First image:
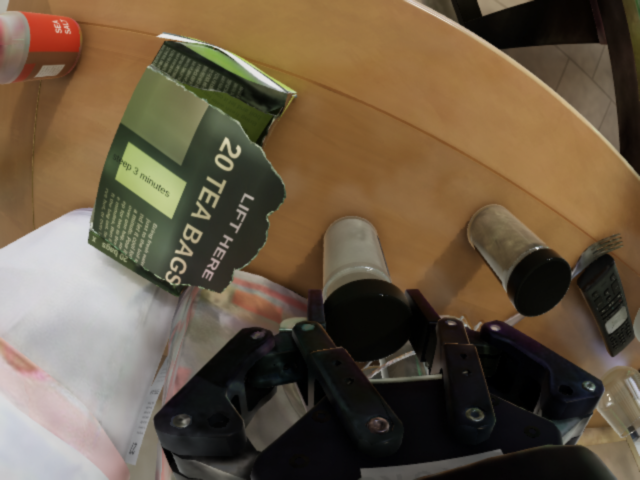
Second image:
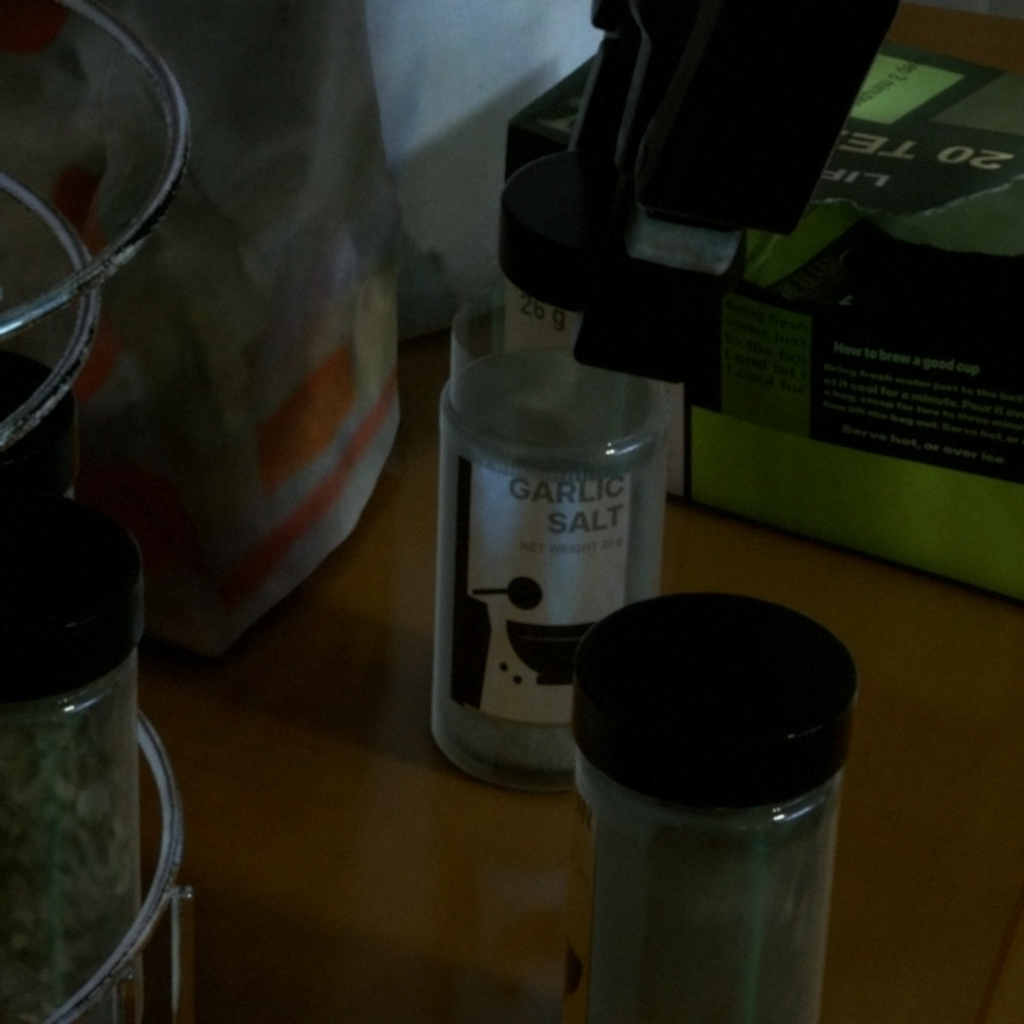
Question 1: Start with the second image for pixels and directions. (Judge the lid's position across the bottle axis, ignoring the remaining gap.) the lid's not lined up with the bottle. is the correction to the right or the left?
to the left

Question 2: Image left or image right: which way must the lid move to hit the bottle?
Image left

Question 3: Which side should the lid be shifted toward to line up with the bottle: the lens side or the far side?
the lens side
